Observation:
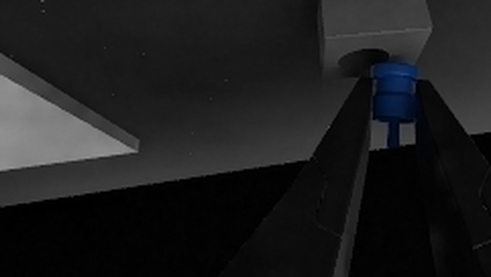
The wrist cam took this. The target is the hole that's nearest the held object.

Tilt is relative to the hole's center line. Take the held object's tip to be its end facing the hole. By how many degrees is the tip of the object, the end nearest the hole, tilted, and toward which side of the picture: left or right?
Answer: 12.3° to the right
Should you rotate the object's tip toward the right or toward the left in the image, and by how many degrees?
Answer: Toward the left, 12.3°
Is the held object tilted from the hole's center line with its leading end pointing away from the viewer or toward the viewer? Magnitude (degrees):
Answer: 6.8 degrees toward
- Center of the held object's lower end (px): (394, 67)
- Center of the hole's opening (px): (363, 59)
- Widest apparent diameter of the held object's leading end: 47 px
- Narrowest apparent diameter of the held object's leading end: 11 px
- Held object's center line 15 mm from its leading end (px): (393, 120)
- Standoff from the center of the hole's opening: 0.43 cm
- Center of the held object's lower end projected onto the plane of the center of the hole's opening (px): (391, 54)
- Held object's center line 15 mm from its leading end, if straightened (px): (404, 118)
